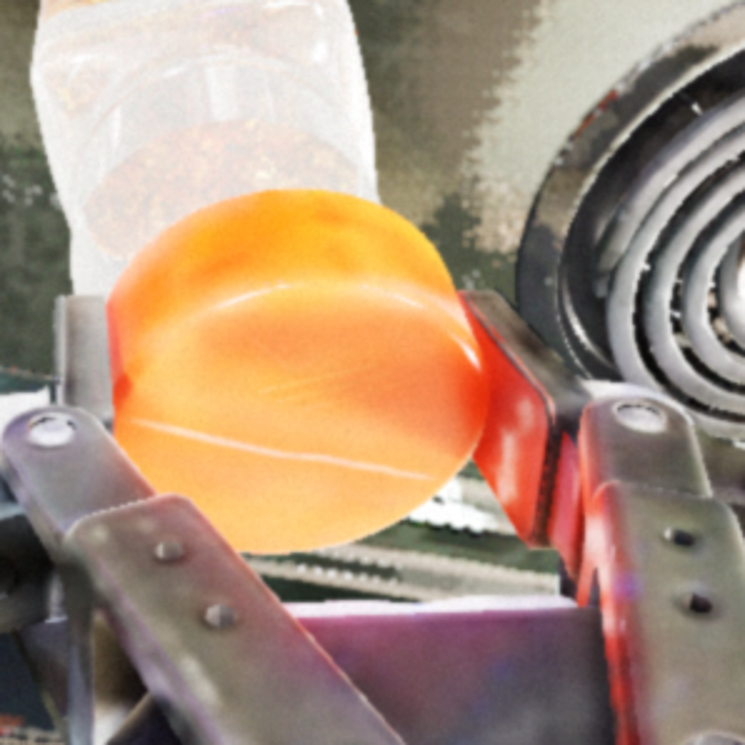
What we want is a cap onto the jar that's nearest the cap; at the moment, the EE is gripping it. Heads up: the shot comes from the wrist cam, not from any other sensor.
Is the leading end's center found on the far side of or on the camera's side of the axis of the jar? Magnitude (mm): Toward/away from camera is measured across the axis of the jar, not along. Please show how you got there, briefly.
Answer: Leading end at [275, 331], jar at [229, 262]
Gap along the axis ≈ 6.1 mm
Pushed straight on, it lands at [270, 307]
Its miss has a component of 51.5 px away from the camera
Scale that way ≈ 5.03 px/mm
Offset = 51.5 / 5.03 = 10.2 mm
So: 10.2 mm to the far side
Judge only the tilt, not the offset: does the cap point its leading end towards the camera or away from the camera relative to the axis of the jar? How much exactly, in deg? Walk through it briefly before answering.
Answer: If it were straight, the cap would be seen about 39° from end-on
It's seen about 43° from end-on
Its back end leans 43 - 39 = 4° away from the camera, so its leading end points towards the camera
So: 4° towards
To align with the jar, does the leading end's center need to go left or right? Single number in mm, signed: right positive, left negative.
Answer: -5.1
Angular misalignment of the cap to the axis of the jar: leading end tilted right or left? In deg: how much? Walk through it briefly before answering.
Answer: Leading end at [275, 331]
20 mm back along its center line: [297, 426]
If it were straight, that would be at [293, 419]
The difference has a component of 2.1 px right
At about 7.07 px/mm, that's 2.1 / 7.07 = 0.3 mm
Its back end leans asin(0.3 / 20) = 1° that way, so its leading end points left
So: 1° left
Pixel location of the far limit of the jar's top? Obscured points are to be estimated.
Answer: [253, 382]
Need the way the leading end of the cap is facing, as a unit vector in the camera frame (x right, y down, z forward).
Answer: [-0.07, -0.58, 0.81]
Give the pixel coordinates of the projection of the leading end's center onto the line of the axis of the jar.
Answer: [233, 285]
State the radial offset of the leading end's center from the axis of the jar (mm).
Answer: 11.4
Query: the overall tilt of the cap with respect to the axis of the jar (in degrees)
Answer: 4
